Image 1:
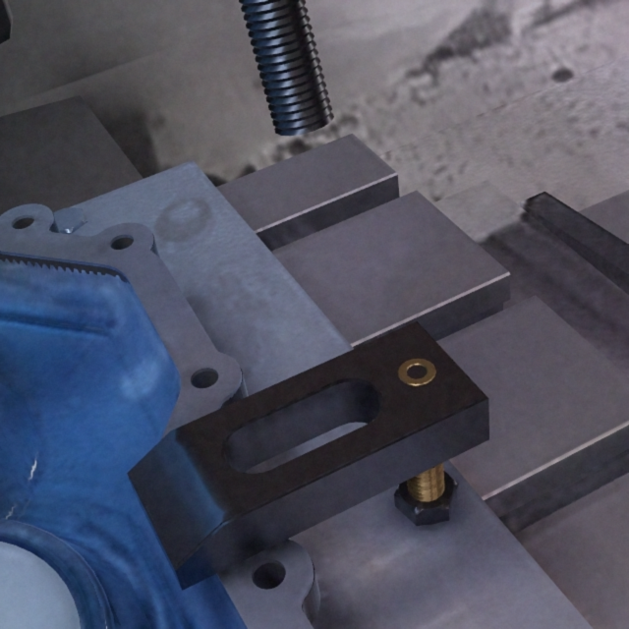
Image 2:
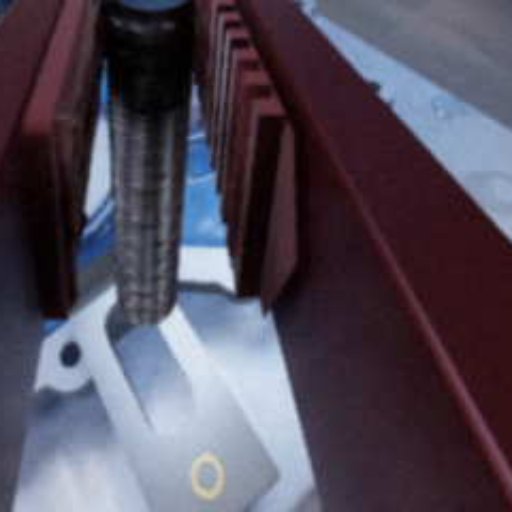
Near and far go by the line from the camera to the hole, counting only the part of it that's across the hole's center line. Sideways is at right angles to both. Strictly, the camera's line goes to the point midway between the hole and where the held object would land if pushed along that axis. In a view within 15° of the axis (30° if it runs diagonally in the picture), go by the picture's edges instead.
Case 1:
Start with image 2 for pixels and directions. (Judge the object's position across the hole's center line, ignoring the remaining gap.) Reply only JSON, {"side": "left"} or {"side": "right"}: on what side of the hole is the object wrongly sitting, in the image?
{"side": "right"}
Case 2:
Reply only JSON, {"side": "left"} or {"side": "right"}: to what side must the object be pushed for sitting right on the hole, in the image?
{"side": "left"}
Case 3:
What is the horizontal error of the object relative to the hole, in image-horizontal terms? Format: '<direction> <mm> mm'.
right 8.7 mm
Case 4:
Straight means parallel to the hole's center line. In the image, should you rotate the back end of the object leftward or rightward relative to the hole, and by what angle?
Leftward, 13°
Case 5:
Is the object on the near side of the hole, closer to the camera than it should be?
Yes
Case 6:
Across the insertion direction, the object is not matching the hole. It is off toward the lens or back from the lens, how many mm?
Toward the lens, 17.4 mm.
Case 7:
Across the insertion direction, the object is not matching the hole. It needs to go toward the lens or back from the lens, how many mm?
Back from the lens, 17.4 mm.
